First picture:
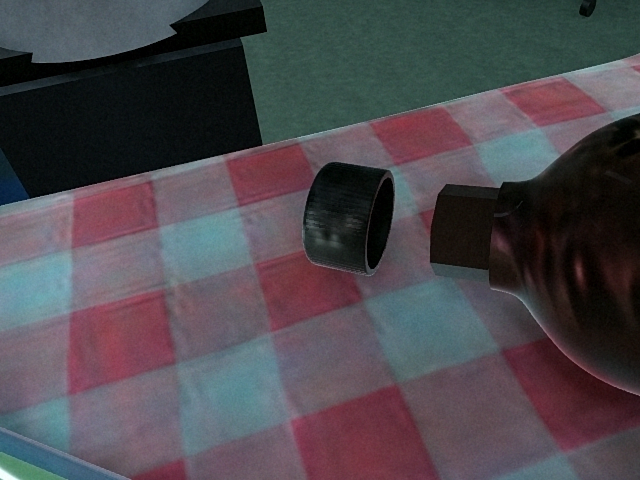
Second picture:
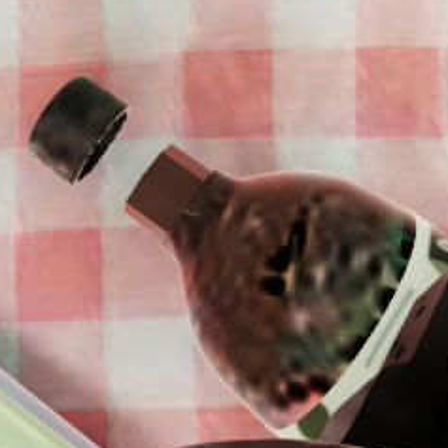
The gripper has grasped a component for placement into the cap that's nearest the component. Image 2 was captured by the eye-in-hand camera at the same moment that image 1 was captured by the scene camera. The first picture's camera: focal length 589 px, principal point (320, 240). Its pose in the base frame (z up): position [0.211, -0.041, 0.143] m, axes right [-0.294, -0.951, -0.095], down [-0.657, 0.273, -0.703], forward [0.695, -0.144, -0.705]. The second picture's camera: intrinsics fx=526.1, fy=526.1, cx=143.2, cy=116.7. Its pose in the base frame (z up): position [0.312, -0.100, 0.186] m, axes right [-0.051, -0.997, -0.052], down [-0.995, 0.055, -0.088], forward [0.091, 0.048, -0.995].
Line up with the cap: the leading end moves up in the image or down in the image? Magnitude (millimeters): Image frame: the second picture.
0.1 mm down

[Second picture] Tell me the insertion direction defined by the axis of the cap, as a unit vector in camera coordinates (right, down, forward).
[-0.82, -0.56, 0.09]

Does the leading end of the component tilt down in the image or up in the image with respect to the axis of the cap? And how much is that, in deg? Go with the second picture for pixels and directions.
1° up

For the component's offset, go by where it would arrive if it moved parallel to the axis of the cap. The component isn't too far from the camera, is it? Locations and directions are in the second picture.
No, it isn't.

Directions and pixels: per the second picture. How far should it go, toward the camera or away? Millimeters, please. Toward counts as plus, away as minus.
-1.5 mm

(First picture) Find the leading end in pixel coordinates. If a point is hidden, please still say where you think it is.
(440, 229)

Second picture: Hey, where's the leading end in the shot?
(147, 177)

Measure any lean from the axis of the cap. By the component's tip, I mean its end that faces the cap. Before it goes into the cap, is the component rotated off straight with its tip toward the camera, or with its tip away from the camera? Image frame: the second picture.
It's rotated with its tip away from the camera.

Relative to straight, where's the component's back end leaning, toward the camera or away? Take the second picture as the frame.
It's leaning toward the camera.

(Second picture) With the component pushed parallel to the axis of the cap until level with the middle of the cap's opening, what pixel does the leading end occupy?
(102, 145)

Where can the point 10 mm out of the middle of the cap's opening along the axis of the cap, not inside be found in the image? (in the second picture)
(131, 166)

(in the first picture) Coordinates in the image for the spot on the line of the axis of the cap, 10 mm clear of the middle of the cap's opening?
(418, 230)

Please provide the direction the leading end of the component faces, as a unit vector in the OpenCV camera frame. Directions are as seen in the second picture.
[-0.80, -0.56, 0.21]

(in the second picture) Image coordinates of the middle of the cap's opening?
(102, 146)

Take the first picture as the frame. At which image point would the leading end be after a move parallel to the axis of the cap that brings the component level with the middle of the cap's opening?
(380, 218)

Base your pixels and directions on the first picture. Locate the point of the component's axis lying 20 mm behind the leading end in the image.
(522, 238)

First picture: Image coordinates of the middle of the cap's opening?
(380, 223)

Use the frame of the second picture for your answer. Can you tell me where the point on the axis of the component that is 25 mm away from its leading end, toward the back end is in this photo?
(221, 230)

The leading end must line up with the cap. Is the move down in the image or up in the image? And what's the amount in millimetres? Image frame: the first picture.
1.2 mm down
